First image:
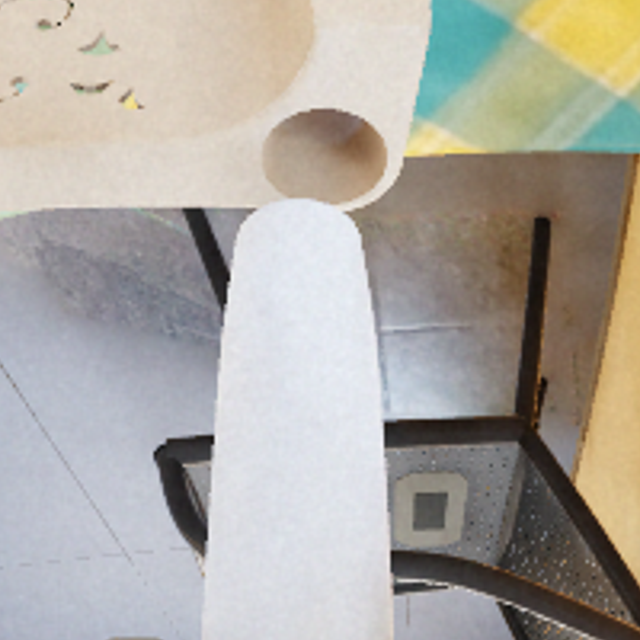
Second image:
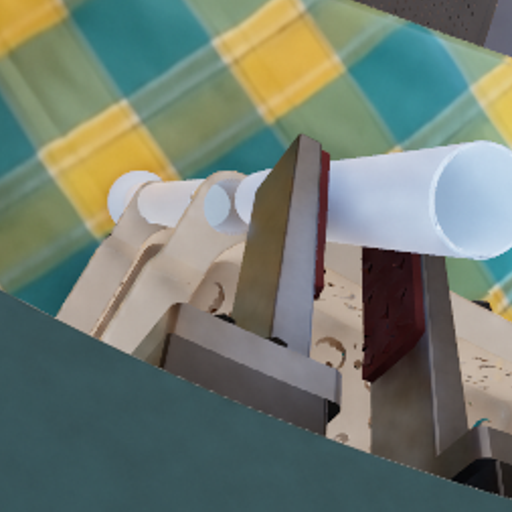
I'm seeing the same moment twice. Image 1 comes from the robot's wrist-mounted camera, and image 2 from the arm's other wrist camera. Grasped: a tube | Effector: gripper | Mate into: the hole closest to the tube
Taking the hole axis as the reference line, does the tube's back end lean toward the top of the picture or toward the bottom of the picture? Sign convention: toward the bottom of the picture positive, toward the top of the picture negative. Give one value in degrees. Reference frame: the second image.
0
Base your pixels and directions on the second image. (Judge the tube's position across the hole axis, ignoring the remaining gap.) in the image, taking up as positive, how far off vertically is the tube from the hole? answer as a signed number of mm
+2 mm
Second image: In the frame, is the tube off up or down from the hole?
up
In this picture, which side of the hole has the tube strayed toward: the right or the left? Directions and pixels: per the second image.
It has strayed toward the right.
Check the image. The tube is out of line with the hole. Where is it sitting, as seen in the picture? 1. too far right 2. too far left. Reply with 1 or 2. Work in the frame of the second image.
1
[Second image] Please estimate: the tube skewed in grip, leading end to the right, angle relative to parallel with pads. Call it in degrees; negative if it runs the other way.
0
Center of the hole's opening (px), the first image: (324, 158)
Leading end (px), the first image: (298, 243)
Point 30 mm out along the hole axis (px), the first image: (331, 312)
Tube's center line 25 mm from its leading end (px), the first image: (298, 394)
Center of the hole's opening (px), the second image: (232, 206)
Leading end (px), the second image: (262, 200)
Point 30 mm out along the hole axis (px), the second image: (261, 208)
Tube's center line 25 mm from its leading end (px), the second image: (290, 200)
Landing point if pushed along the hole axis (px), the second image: (248, 199)
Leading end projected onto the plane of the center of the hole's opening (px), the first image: (297, 181)
